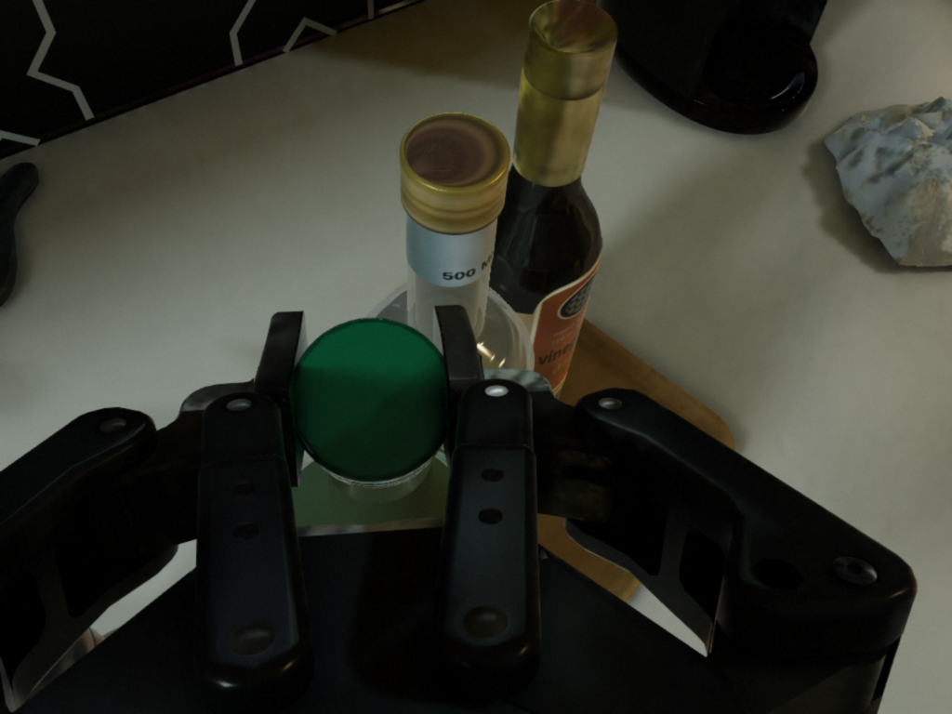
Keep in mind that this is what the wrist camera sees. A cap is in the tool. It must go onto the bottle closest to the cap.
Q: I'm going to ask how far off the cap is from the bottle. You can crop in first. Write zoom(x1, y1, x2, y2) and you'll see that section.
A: zoom(260, 280, 520, 540)
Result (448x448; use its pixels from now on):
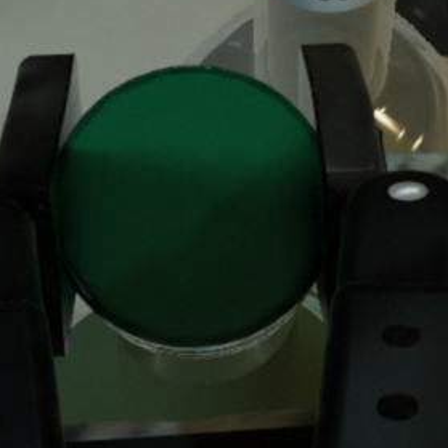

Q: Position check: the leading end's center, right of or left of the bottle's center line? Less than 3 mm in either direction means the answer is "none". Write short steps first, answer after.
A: Leading end at (197,232), bottle at (203,295)
Gap along the axis ≈ 18.6 mm
Pushed straight on, it lands at (203,296)
Its miss has a component of 0.8 px left
Scale that way ≈ 7.54 px/mm
Offset = 0.8 / 7.54 = 0.1 mm
Final answer: none

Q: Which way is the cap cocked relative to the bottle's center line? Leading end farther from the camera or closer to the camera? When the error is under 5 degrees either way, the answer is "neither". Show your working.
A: If it were straight, the cap would be seen about 28° from end-on
It's seen about 8° from end-on
Its rear end leans 28 - 8 = 20° closer to the camera, so its leading end points farther from the camera
Final answer: Farther

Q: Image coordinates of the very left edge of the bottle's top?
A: (107,305)

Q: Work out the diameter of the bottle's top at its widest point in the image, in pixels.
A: 191

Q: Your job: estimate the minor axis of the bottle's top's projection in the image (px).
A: 170

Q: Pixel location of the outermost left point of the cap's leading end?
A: (69,244)

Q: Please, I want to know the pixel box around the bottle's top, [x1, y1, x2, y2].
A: [108, 213, 297, 383]

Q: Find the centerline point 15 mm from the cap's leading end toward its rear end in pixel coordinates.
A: (195,213)

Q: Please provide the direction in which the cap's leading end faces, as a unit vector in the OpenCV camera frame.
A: [-0.10, 0.20, 0.97]

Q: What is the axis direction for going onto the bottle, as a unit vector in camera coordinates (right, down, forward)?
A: [-0.06, 0.52, 0.85]
